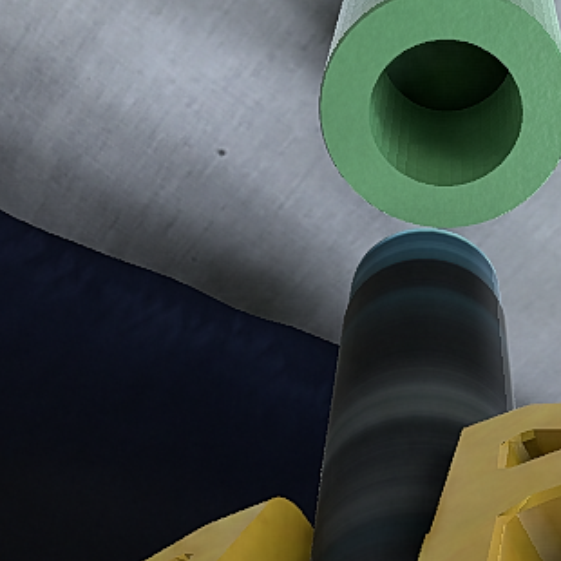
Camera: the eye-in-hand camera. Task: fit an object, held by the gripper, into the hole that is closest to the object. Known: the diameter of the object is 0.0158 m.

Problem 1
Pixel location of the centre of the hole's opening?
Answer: (445, 115)

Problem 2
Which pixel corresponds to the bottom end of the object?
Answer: (425, 294)

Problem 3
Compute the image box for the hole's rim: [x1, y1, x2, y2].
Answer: [368, 39, 523, 186]

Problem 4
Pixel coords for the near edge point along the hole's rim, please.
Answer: (448, 39)

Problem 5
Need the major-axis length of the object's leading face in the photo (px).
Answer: 149 px

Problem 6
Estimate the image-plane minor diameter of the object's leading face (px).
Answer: 129 px

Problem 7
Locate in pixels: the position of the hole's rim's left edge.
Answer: (368, 112)

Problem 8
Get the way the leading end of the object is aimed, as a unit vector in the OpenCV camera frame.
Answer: [0.02, -0.57, 0.82]

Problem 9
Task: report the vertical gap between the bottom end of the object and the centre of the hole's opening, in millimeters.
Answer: 31.1 mm

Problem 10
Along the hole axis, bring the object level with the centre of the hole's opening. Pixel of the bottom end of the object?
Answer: (431, 164)

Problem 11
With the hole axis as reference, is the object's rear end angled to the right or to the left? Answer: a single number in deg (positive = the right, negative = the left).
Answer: 0.9

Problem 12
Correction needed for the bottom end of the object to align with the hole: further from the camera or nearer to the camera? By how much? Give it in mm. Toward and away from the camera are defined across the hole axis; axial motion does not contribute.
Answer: nearer, 6.3 mm

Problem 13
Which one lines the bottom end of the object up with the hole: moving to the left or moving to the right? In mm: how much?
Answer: right, 1.4 mm
